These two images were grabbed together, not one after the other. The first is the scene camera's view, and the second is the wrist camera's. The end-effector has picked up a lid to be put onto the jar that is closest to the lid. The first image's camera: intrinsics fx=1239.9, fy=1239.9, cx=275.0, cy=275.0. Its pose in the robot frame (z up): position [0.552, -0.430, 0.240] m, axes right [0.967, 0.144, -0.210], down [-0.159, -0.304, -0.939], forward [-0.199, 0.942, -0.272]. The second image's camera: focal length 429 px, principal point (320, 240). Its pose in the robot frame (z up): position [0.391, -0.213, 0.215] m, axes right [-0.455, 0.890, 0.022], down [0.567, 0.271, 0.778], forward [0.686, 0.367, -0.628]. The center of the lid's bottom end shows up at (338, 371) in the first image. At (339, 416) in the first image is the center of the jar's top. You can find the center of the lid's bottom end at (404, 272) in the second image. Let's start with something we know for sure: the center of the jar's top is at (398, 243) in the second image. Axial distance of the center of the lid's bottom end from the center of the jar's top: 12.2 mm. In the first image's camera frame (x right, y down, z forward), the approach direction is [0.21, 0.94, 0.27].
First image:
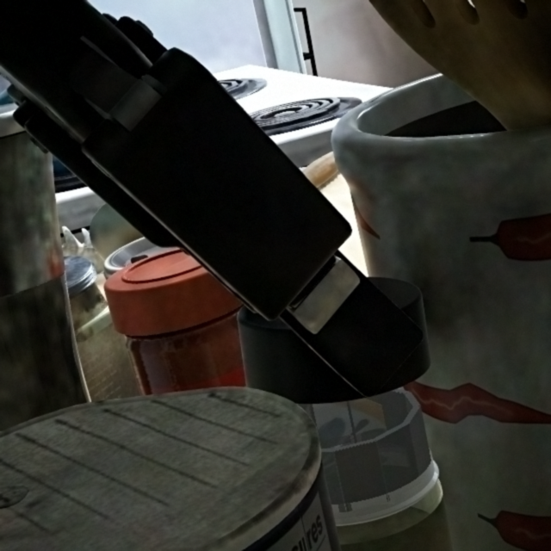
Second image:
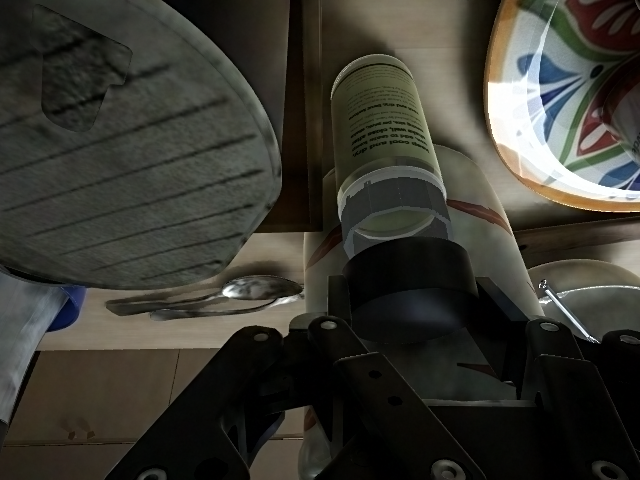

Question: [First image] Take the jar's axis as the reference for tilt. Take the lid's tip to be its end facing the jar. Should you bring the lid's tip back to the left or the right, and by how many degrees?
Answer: The right, 4°
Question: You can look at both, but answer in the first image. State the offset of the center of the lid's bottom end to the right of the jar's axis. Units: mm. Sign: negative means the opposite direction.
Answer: 2
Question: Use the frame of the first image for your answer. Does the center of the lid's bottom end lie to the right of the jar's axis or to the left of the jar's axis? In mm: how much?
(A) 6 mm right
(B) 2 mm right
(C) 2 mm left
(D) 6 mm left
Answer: B
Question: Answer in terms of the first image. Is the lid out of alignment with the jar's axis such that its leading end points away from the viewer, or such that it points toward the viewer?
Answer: Toward
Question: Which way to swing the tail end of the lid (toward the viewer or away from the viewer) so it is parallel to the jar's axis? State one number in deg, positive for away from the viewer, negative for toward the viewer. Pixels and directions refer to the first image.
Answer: -2
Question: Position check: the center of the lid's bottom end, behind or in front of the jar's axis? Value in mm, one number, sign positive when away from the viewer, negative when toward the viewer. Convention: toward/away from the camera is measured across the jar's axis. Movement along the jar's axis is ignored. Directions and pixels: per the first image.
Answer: 1
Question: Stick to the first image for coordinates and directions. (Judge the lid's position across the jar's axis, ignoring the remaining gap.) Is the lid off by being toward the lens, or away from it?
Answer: Away from the lens, 1 mm.
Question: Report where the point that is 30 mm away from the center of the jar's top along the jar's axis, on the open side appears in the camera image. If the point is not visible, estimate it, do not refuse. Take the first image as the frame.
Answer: (317, 313)
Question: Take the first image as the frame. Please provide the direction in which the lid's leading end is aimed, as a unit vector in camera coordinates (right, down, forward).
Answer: [0.15, 0.96, 0.24]
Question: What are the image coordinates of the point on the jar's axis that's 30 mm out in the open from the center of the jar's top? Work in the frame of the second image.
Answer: (410, 309)
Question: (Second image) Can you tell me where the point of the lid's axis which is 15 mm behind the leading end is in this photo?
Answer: (410, 307)
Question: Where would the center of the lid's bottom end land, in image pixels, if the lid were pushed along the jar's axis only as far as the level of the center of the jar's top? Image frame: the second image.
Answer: (399, 247)
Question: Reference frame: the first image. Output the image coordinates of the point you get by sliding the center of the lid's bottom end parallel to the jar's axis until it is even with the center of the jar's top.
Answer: (346, 412)
